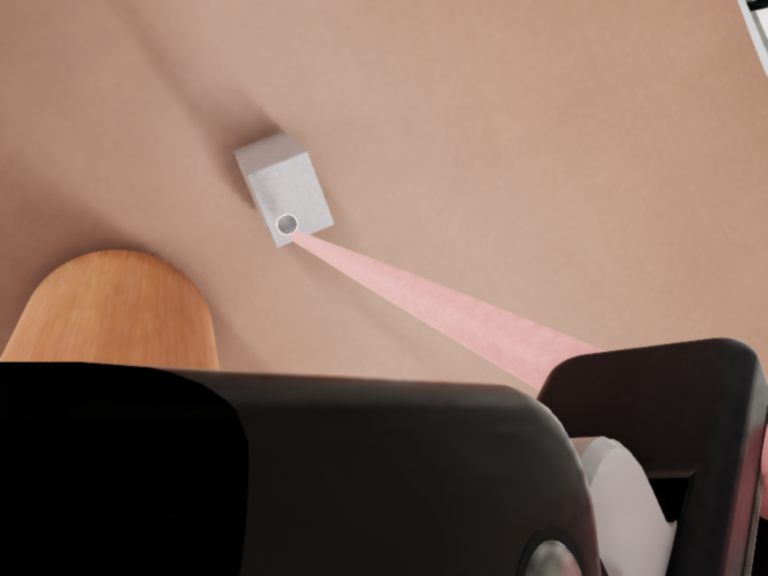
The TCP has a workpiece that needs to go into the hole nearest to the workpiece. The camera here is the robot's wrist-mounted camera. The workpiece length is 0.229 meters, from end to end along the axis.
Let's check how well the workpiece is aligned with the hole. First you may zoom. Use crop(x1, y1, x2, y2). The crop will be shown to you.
crop(240, 190, 340, 290)
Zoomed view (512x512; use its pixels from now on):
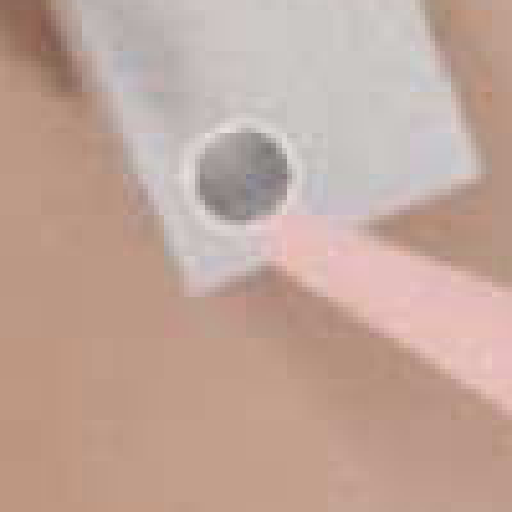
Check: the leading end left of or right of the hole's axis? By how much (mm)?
0.0 mm
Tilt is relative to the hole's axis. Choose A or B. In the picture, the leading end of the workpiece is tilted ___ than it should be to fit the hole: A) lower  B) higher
A
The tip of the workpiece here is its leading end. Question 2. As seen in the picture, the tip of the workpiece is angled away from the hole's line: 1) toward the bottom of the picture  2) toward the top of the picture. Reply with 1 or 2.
1
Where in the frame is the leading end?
[280, 233]
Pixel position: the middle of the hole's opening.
[242, 176]
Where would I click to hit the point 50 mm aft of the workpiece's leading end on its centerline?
[461, 323]
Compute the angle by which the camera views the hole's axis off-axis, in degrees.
16 degrees
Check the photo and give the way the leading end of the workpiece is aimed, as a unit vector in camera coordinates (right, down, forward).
[-0.32, -0.17, 0.93]
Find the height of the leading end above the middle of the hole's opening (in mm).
17.2 mm
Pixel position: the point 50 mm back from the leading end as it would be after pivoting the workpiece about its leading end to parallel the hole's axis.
[421, 455]
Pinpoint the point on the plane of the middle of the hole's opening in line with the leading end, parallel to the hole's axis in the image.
[242, 174]
